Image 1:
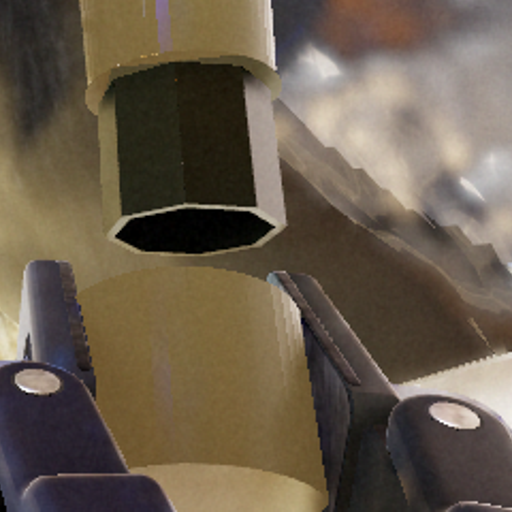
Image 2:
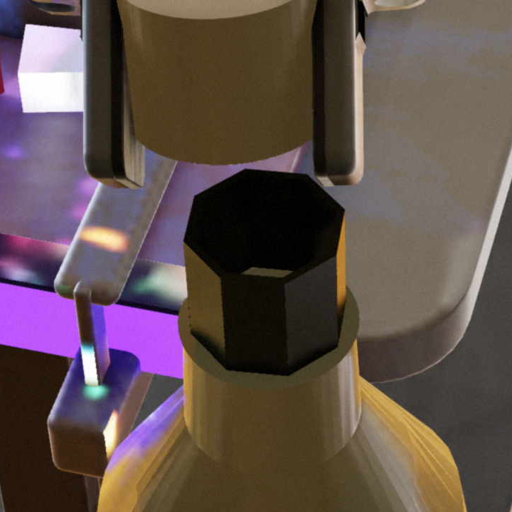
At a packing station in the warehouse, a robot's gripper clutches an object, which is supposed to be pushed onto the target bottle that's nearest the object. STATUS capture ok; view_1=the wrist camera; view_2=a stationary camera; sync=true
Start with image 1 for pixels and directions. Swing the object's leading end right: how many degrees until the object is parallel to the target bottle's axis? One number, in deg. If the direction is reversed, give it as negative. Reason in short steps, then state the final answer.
Leading end at (177, 322)
20 mm back along its center line: (189, 467)
If it were straight, that would be at (189, 476)
The difference has a component of 1.1 px right
At about 8.07 px/mm, that's 1.1 / 8.07 = 0.1 mm
Its tail end leans asin(0.1 / 20) = 0° that way
Answer: 0
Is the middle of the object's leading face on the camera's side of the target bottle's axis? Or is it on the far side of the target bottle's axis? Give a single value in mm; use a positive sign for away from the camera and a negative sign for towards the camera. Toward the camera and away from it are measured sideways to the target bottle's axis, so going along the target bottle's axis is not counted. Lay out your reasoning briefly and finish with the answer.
Image 1: leading end at (177, 322), target bottle at (193, 232)
Image 2: leading end at (230, 115), target bottle at (265, 225)
Let g be the gap along the axis, d the offset away from image 1's camera, and s the offset to the right in image 1
s ≈ -3.3 mm
In image 1 it looks 12.0 mm out along the axis: 0.95 g + 0.3 d = 12.0
In image 2 it looks 17.6 mm out along the axis: 0.69 g - 0.71 d + 0.11 s = 17.6
Solving: g = 15.8 mm, d = -10.0 mm
Answer: -10.0
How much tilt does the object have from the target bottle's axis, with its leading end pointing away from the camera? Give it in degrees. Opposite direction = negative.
14
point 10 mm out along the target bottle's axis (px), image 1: (199, 298)
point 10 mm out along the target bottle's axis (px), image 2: (263, 181)
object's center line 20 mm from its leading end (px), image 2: (220, 2)
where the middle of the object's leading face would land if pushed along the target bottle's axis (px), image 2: (234, 185)
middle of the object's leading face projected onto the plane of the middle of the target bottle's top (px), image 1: (169, 212)
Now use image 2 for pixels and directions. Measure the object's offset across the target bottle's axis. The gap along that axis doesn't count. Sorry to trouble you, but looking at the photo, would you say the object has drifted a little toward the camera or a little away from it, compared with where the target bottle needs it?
away
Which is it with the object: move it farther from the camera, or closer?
Move it closer to the camera, 9.3 mm.
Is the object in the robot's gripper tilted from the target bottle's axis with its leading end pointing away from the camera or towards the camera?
towards
